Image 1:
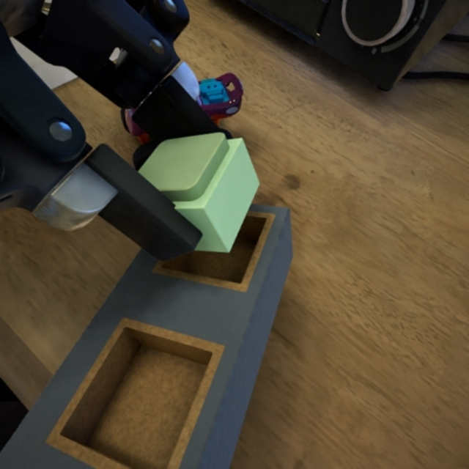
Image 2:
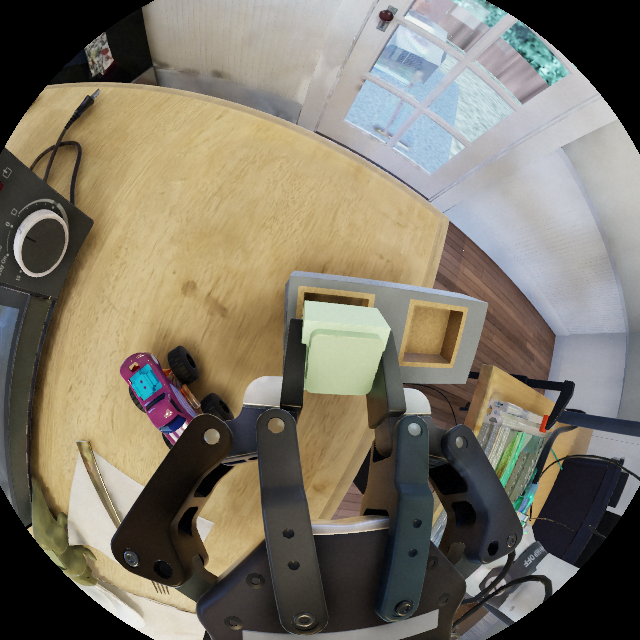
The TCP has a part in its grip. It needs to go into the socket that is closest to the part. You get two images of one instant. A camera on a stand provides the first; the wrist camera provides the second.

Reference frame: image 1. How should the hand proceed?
Swing the part's back end 9.6° right and 3.3° to the near side, pivoting on its leading end. Then guide it straight in.

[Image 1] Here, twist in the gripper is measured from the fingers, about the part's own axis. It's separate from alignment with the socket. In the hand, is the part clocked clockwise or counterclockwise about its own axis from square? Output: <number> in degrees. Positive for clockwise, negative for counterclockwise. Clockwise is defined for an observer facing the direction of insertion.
-1.3
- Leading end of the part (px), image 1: (206, 215)
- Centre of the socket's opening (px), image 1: (215, 242)
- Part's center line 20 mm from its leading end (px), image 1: (180, 170)
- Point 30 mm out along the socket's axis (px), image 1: (195, 180)
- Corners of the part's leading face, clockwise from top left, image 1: (189, 186), (260, 183), (229, 253), (151, 247)
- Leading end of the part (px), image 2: (336, 336)
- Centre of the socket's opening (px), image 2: (333, 326)
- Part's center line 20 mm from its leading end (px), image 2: (341, 362)
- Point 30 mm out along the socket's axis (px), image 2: (338, 349)
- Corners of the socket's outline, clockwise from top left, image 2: (303, 291), (369, 299), (359, 358), (298, 353)
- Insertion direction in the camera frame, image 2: [-0.02, -0.27, 0.96]
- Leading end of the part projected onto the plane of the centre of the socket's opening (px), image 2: (333, 326)
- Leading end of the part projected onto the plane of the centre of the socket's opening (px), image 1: (215, 242)
